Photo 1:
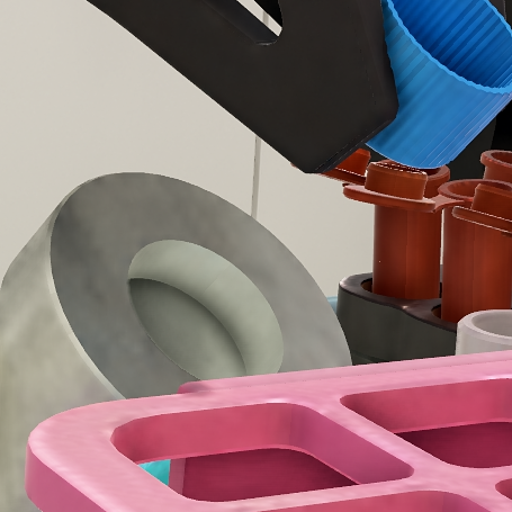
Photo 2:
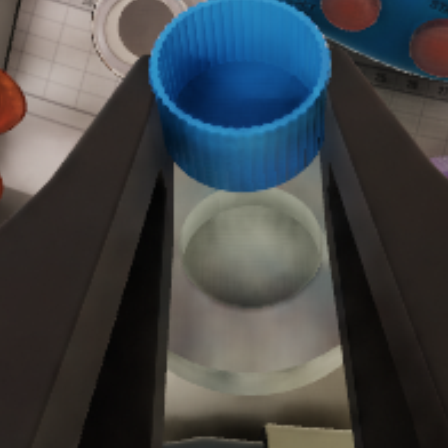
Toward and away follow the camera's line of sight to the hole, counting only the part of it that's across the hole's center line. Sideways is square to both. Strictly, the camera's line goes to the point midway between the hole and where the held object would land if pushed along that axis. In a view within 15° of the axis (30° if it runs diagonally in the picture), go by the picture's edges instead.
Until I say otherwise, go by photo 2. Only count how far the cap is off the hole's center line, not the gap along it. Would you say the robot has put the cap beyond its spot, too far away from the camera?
No
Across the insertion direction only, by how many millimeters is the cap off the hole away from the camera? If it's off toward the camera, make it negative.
-2 mm
